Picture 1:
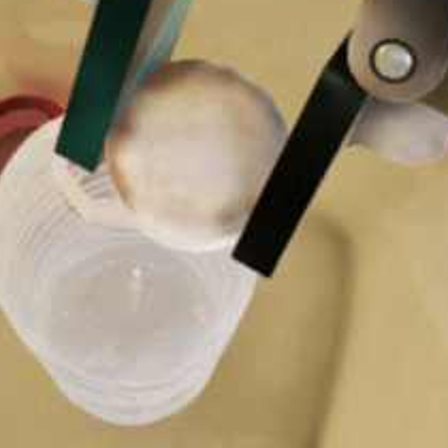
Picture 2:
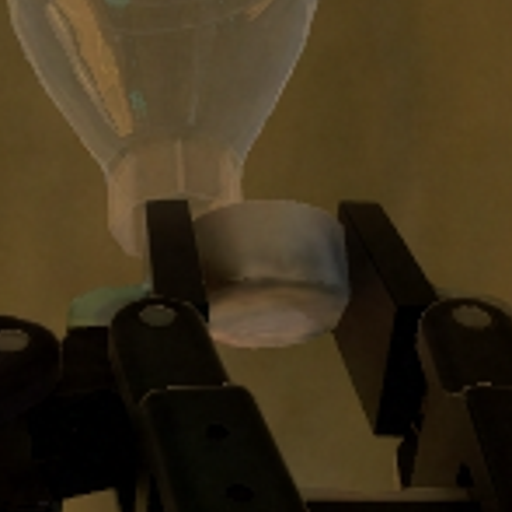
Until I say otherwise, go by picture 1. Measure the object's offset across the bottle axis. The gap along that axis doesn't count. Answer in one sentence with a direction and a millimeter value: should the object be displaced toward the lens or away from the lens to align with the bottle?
It should be displaced 4.4 mm away from the lens.

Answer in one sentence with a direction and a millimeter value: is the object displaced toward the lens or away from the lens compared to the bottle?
It is displaced 4.4 mm toward the lens.

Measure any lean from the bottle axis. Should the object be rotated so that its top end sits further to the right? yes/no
yes

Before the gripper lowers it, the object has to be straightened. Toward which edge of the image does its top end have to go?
Right

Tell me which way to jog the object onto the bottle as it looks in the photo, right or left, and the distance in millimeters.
Left, 13.1 millimeters

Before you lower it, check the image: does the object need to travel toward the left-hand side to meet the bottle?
Yes

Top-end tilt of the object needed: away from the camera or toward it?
The top end needs tilting 3° away from the camera.

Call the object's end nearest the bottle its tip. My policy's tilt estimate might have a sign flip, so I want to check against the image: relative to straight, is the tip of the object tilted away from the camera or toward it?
The tip is tilted away from the camera.
